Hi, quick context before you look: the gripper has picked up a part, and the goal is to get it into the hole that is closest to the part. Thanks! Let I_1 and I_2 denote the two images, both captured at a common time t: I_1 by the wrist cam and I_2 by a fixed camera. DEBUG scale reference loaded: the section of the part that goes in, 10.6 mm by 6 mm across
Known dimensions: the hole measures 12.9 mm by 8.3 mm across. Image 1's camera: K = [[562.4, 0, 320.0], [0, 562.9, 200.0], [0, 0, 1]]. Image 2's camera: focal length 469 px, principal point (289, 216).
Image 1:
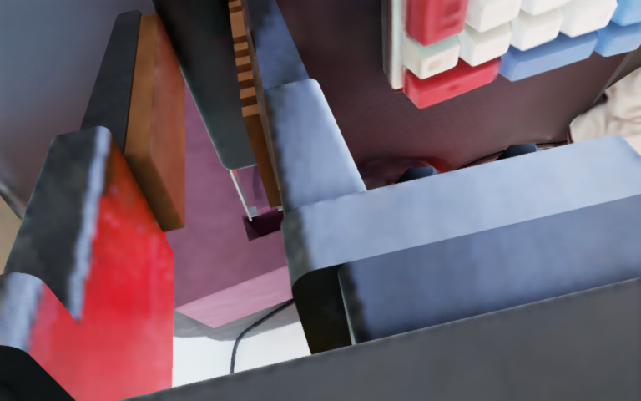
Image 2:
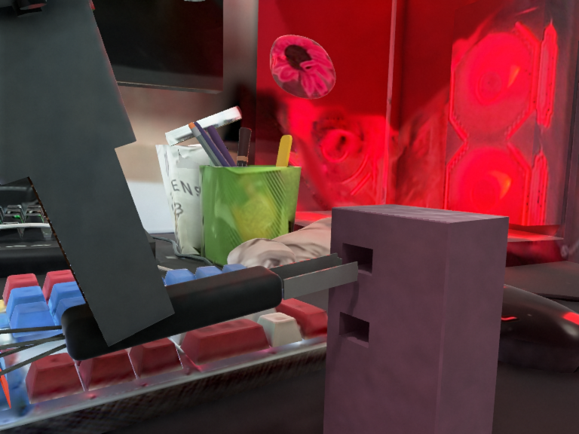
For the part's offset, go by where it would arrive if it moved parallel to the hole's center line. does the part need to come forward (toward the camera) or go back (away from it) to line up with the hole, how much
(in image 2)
forward, 2 mm
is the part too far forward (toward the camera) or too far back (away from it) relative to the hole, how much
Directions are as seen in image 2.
too far back, 2 mm
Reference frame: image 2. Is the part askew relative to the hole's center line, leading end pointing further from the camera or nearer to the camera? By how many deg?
9.0 degrees nearer
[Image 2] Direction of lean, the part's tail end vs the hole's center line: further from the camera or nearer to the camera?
further
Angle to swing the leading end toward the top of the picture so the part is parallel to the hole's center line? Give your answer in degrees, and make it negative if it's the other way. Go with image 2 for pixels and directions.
-3.7
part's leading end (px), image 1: (267, 208)
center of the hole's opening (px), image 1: (266, 220)
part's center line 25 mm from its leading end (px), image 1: (249, 158)
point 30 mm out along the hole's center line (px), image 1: (232, 177)
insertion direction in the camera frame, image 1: [0.18, 0.37, 0.91]
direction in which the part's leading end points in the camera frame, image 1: [0.09, 0.50, 0.86]
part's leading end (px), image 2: (347, 265)
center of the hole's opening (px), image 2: (356, 258)
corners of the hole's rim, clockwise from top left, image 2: (342, 242), (373, 249), (371, 276), (341, 268)
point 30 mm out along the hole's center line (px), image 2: (281, 270)
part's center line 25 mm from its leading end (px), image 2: (279, 282)
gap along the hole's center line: 2 mm
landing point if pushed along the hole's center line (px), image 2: (352, 265)
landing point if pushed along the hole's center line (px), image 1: (269, 211)
